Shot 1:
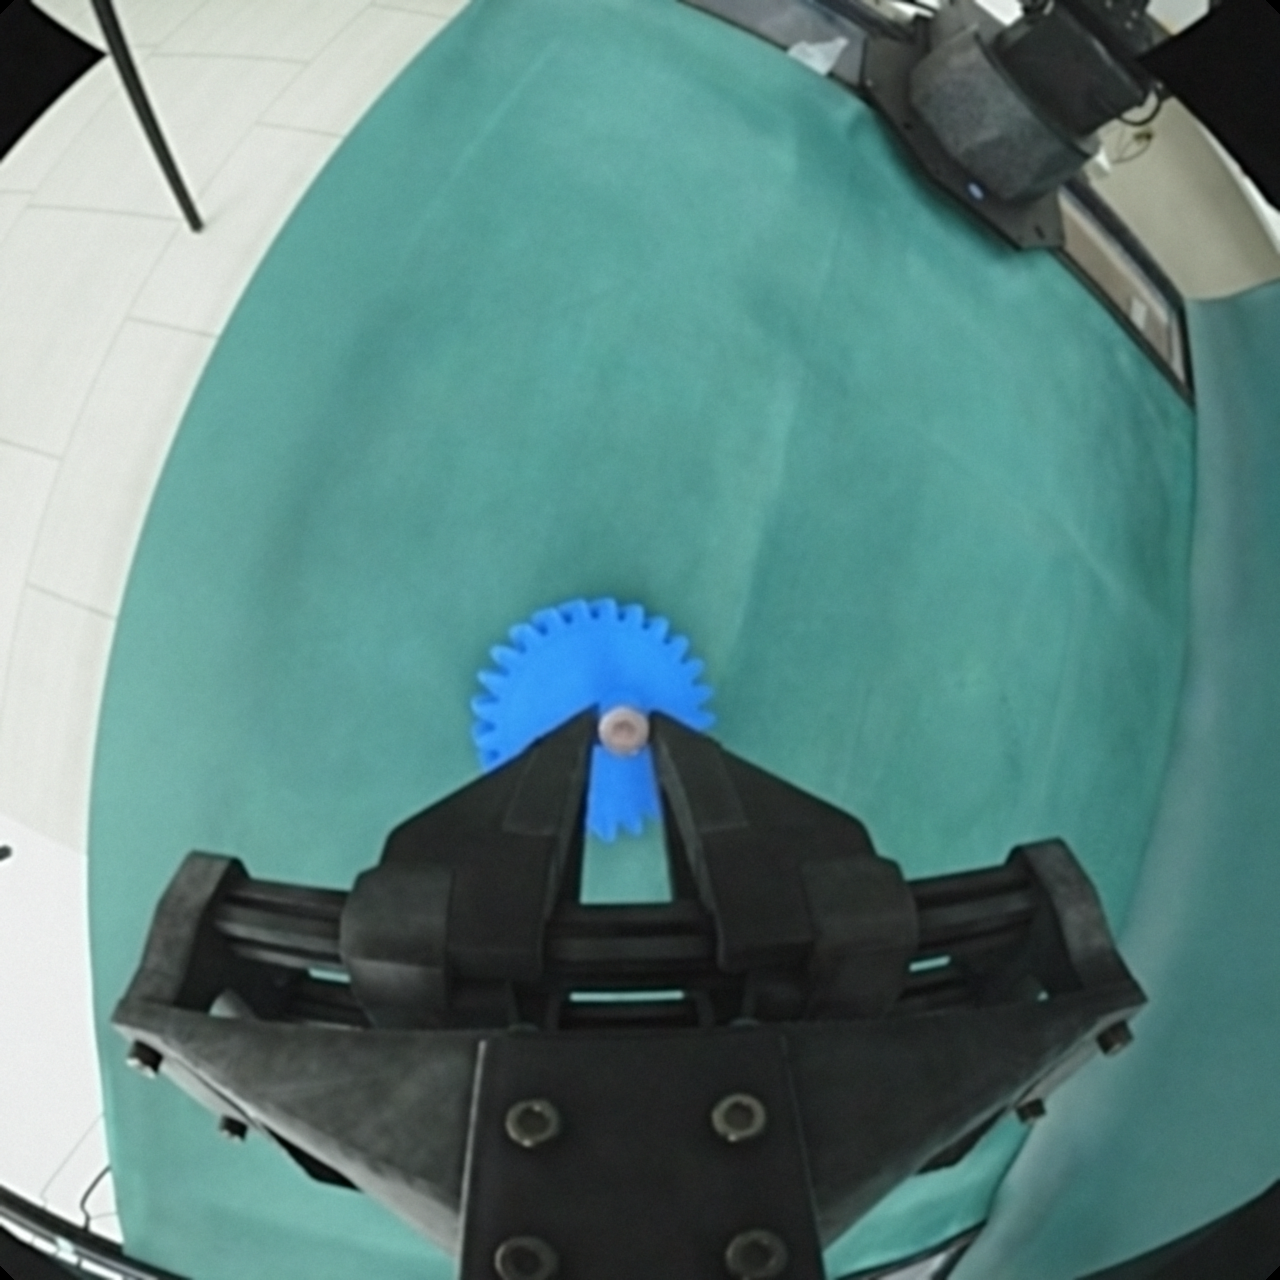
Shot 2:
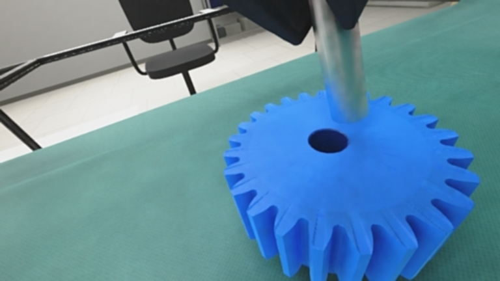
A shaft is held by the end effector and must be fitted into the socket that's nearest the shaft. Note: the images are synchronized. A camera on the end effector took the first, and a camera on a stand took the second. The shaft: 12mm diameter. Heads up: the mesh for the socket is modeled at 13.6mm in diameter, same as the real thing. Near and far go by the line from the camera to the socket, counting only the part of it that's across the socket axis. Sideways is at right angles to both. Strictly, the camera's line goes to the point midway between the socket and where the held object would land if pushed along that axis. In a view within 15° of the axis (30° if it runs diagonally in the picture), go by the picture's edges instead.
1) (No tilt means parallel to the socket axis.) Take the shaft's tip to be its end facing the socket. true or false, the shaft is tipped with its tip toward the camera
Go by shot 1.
false
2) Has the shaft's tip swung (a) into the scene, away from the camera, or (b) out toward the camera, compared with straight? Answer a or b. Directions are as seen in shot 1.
a
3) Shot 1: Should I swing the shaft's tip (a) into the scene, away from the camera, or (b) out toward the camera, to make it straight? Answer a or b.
b
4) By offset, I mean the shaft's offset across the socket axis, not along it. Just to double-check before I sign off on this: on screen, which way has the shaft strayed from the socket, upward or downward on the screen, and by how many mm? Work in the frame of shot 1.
Upward, 7.6 mm
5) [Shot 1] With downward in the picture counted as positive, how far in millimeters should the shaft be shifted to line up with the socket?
+7.6 mm
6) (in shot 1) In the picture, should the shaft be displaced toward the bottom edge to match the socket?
Yes
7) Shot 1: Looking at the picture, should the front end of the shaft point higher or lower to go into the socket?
lower
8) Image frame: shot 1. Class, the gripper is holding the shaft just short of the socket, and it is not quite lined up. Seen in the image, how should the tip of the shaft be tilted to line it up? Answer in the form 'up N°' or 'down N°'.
down 7°
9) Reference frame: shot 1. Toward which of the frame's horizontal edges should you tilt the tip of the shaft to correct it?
Toward the bottom edge
